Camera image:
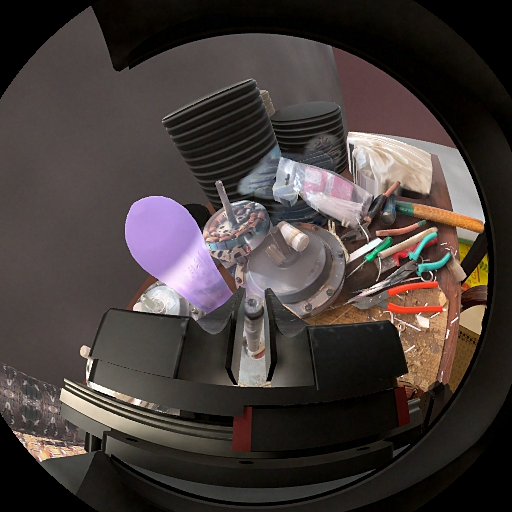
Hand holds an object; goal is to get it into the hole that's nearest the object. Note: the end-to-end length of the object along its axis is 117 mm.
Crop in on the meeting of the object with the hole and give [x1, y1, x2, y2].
[210, 290, 310, 390]
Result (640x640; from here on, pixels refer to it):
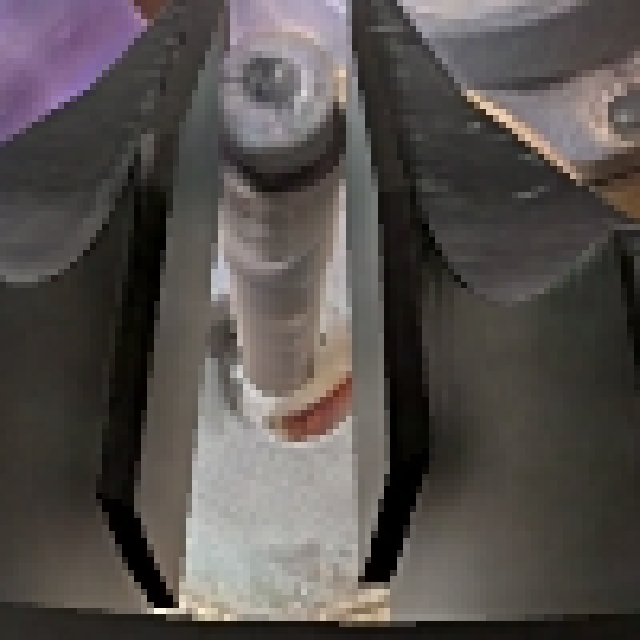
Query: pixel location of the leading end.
[278, 359]
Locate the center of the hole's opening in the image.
[297, 371]
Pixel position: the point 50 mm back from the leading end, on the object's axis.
[278, 278]
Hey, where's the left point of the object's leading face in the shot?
[239, 359]
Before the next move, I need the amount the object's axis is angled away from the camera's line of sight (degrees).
14°
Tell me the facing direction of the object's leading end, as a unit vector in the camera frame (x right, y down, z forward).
[-0.01, 0.63, 0.78]
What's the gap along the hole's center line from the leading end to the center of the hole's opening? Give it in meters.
Unclear from this far: roughly 0.0000 to 0.0250 m. A closer look would help.
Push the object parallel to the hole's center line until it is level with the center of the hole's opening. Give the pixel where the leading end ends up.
[297, 371]
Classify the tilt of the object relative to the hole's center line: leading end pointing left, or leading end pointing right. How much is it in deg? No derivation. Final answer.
left, 19°
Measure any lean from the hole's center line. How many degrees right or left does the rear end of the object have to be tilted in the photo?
19° left.
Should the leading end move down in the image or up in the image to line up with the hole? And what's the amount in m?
up, 0.0001 m
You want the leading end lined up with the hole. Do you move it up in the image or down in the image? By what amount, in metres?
up, 0.0001 m
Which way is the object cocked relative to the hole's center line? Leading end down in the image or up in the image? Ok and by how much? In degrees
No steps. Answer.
0°
